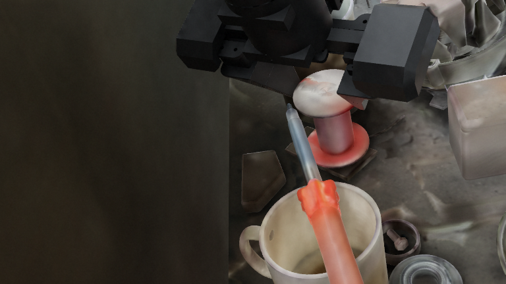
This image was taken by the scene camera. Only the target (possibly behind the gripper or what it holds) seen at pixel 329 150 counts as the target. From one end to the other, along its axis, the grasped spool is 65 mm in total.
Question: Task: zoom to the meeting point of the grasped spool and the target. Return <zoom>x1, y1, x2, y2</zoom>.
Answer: <zoom>240, 50, 410, 220</zoom>
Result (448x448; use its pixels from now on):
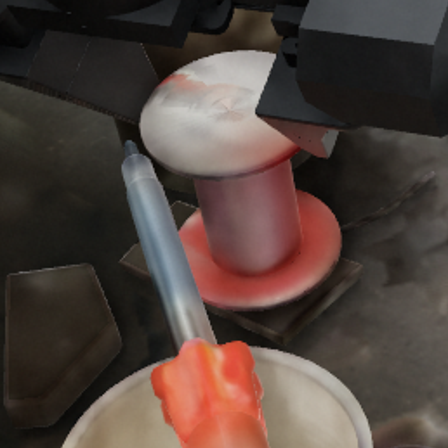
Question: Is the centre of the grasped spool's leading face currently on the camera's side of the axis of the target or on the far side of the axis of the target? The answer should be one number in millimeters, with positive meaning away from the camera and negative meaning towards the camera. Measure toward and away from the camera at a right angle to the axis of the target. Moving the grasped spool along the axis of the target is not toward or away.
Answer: -1
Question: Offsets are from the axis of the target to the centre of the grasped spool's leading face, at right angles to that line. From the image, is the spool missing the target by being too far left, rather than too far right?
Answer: No
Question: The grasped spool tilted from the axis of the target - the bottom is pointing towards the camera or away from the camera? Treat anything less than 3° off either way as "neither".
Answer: neither
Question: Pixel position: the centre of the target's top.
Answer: x=236, y=263
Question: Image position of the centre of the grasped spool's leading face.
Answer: x=256, y=249
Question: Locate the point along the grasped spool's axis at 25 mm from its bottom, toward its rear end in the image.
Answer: x=246, y=199
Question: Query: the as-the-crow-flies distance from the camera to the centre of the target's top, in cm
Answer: 53.5 cm
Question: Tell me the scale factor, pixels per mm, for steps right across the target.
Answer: 3.0
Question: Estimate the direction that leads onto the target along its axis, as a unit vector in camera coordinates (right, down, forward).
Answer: [0.25, 0.69, 0.68]
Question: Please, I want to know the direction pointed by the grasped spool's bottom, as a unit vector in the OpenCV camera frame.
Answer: [0.24, 0.66, 0.71]
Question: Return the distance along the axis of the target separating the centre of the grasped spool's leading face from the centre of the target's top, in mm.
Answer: 5
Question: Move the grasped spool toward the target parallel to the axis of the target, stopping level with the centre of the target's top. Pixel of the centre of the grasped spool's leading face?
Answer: x=259, y=260
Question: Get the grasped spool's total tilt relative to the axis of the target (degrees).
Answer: 2
